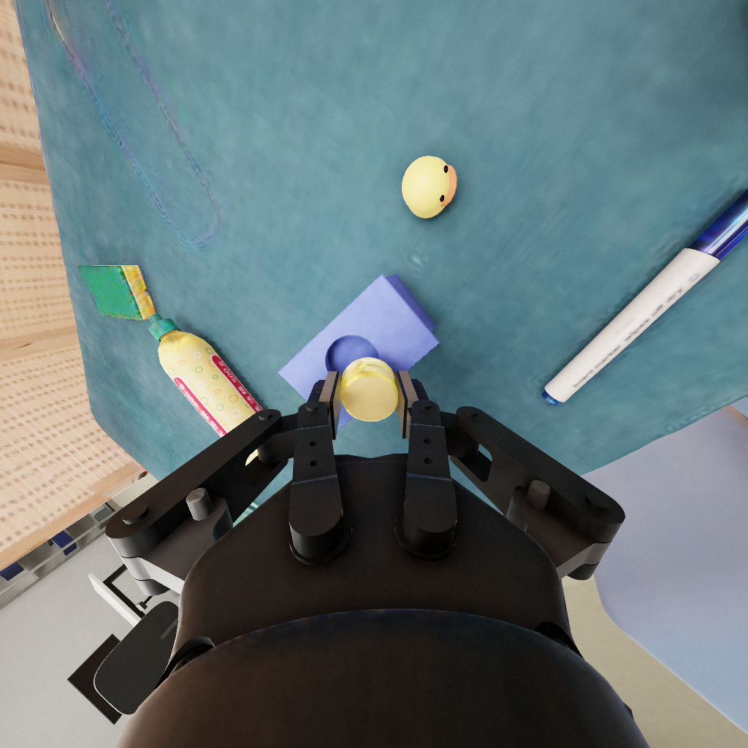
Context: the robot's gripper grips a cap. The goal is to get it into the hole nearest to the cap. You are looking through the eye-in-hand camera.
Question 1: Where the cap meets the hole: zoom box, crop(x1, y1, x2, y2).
crop(270, 310, 440, 480)
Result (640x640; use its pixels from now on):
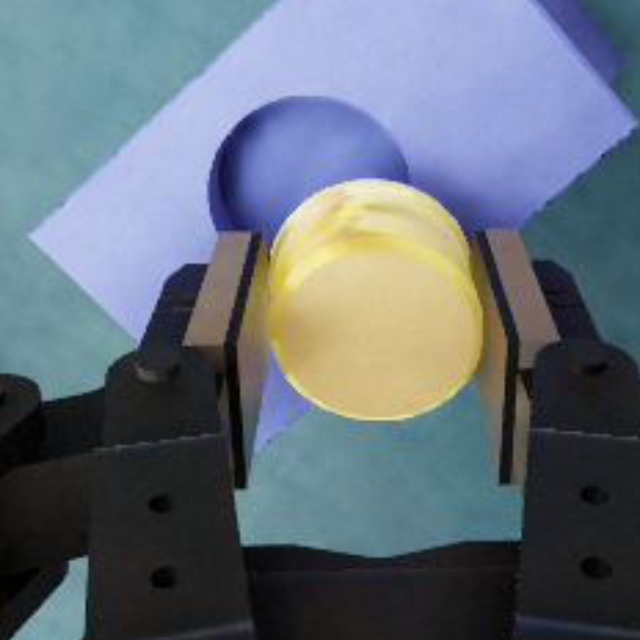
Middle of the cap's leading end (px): (370, 271)
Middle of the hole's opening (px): (309, 195)
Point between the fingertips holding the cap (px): (369, 303)
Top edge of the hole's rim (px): (307, 93)
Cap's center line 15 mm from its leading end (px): (373, 312)
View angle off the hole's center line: 12 degrees
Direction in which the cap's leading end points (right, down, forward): [-0.04, -0.40, 0.92]
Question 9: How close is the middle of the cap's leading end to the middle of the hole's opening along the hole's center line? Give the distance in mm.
Can't tell exactly from nearly end-on: about 0 to 14 mm. A look from the side would settle it.
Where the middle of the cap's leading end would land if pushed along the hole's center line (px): (370, 256)
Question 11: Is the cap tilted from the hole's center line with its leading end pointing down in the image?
No
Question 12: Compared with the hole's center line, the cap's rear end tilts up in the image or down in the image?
Down
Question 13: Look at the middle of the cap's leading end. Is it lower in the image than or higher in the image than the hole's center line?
Lower
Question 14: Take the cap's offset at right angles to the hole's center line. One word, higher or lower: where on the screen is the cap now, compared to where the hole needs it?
lower
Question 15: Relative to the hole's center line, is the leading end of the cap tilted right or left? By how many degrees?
1 degree left
